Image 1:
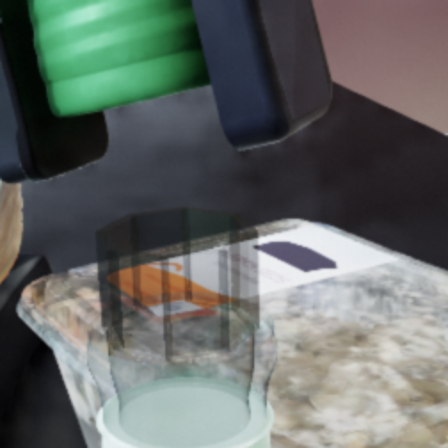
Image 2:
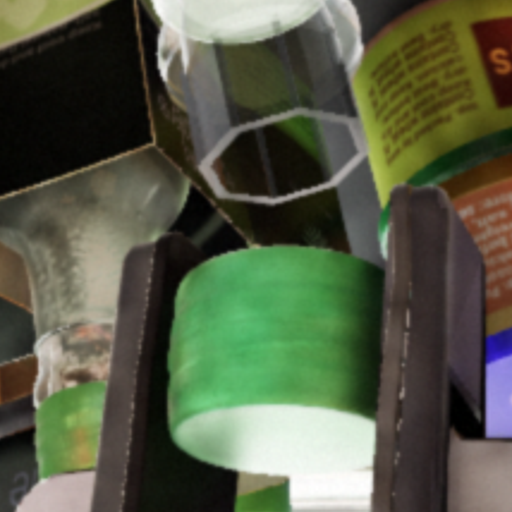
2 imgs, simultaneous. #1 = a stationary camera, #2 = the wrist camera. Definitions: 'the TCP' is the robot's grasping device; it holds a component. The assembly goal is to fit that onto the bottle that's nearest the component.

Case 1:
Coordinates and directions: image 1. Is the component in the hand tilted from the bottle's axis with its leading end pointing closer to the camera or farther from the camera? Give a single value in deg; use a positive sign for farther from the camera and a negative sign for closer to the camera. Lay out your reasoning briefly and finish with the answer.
If it were straight, the component would be seen about 79° from end-on
It's seen about 88° from end-on
Its rear end leans 88 - 79 = 9° farther from the camera, so its leading end points closer to the camera
Final answer: -9

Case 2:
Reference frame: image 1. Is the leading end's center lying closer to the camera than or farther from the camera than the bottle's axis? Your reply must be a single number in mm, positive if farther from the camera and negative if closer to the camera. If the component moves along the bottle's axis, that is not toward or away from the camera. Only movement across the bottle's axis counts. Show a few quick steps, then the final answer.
Image 1: leading end at (151, 96), bottle at (175, 230)
Image 2: leading end at (291, 293), bottle at (285, 159)
Let g be the gap along the axis, d the offset away from image 1's camera, and s the offset to the right in image 1
s ≈ -2.1 mm
In image 1 it looks 16.9 mm out along the axis: 0.95 g + 0.31 d = 16.9
In image 2 it looks 14.9 mm out along the axis: 0.86 g - 0.4 d - 0.32 s = 14.9
Solving: g = 17.3 mm, d = 1.6 mm
Final answer: 1.6

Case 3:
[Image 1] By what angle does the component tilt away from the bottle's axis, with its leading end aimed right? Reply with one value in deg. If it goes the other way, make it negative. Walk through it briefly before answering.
Leading end at (151, 96)
10 mm back along its center line: (135, 16)
If it were straight, that would be at (147, 15)
The difference has a component of 12.4 px left
At about 8.17 px/mm, that's 12.4 / 8.17 = 1.5 mm
Its rear end leans asin(1.5 / 10) = 9° that way, so its leading end points right
Final answer: 9
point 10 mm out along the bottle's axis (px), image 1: (171, 155)
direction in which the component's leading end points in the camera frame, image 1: [0.22, 0.95, 0.21]
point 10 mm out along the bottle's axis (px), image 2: (301, 231)
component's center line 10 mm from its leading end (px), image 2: (288, 376)
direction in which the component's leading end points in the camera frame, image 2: [0.02, -0.87, 0.50]
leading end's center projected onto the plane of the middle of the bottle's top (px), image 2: (263, 164)
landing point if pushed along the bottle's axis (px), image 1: (158, 227)

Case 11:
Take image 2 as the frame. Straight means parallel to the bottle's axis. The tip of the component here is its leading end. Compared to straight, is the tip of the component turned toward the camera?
No
